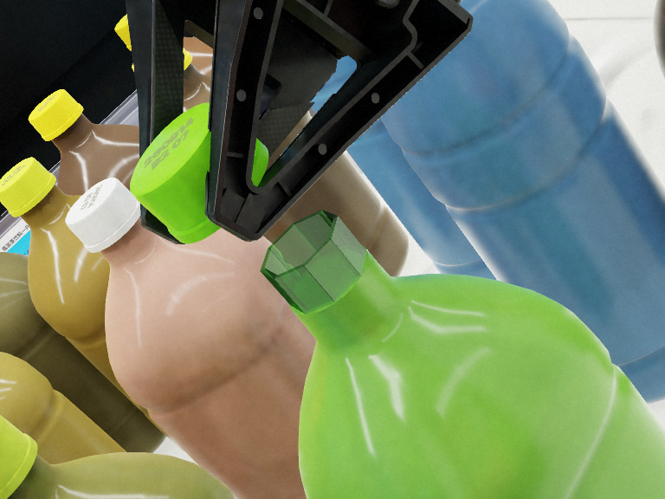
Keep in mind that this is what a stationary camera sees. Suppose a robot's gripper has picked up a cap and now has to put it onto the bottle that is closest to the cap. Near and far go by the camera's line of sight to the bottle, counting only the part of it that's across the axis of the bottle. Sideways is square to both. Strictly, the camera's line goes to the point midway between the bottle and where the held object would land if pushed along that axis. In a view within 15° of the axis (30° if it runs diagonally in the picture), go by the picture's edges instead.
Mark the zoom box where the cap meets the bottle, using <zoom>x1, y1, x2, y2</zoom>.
<zoom>70, 60, 380, 370</zoom>
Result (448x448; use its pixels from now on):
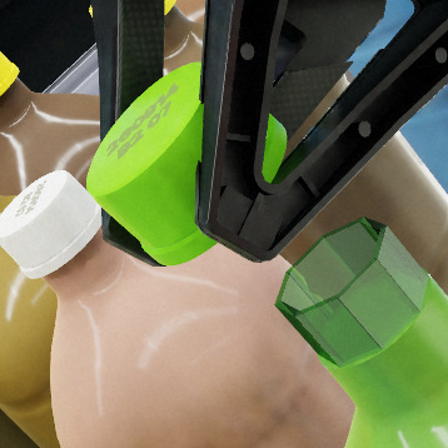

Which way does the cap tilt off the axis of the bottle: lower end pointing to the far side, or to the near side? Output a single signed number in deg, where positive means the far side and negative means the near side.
1

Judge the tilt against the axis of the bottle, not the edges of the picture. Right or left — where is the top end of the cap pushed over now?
It is pushed over to the left.

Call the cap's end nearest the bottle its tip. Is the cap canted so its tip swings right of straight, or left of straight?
Right

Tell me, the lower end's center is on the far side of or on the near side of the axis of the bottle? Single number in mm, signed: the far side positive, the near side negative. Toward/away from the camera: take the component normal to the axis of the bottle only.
-4

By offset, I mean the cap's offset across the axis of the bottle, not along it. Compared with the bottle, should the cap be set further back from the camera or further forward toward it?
Further back
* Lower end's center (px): (218, 192)
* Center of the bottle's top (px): (330, 265)
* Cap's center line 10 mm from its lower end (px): (178, 156)
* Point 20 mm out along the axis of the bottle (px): (265, 188)
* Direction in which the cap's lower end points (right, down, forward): [0.65, 0.60, 0.47]
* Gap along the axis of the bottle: 27 mm
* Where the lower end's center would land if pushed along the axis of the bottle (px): (308, 295)
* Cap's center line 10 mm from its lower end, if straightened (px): (183, 151)
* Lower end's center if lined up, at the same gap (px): (242, 162)
